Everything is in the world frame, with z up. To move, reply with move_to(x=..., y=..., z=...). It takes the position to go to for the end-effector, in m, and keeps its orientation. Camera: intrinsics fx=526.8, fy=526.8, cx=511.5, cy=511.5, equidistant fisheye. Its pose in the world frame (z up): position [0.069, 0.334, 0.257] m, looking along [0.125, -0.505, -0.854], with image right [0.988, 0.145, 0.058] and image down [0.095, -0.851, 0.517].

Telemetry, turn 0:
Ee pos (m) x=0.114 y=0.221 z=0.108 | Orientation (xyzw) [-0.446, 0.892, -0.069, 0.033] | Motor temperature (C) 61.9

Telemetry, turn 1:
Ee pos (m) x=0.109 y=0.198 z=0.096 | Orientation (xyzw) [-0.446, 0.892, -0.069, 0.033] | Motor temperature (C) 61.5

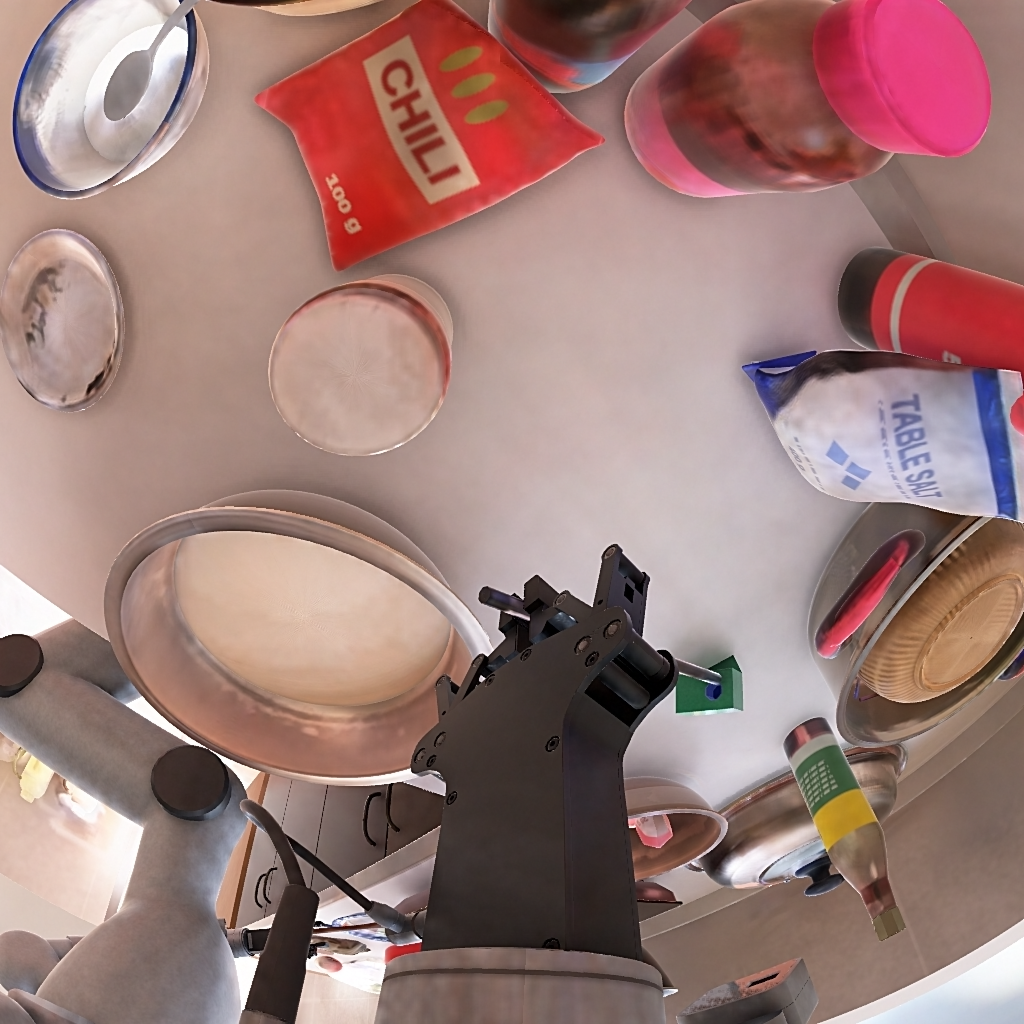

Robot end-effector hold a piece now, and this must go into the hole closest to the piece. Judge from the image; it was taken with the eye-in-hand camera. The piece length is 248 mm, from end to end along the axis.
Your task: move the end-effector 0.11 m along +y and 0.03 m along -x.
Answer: move_to(x=0.079, y=0.308, z=0.096)

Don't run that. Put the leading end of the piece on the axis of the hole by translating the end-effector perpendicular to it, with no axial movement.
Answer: move_to(x=0.107, y=0.192, z=0.102)

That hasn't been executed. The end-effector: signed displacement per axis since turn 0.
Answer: x=-0.005 y=-0.023 z=-0.012

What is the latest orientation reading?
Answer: [-0.446, 0.892, -0.069, 0.033]
